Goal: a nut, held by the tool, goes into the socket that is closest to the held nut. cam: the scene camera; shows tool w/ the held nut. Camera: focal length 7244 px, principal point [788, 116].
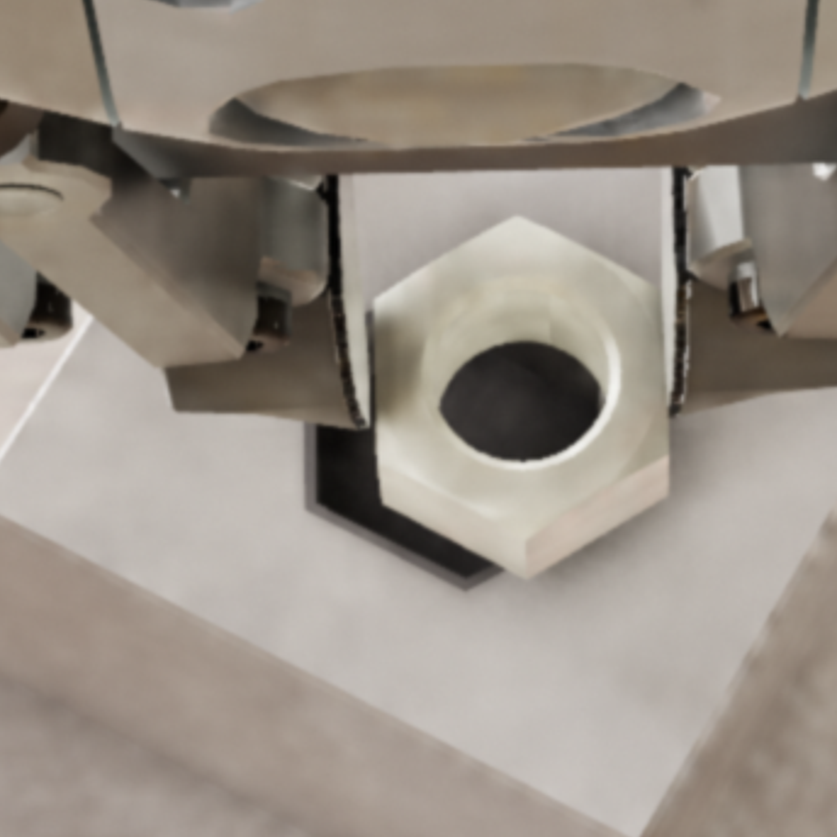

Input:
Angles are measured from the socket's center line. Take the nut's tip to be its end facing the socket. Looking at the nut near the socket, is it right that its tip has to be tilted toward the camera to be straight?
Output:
Yes

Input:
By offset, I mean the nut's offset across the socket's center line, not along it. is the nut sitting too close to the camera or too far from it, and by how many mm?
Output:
too close to the camera, 1.5 mm

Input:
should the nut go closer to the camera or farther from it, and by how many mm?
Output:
farther from the camera, 1.5 mm

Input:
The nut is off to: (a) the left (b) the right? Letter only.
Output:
b

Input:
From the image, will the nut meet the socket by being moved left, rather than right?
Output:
Yes

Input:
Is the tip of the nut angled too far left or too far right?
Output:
Too far right
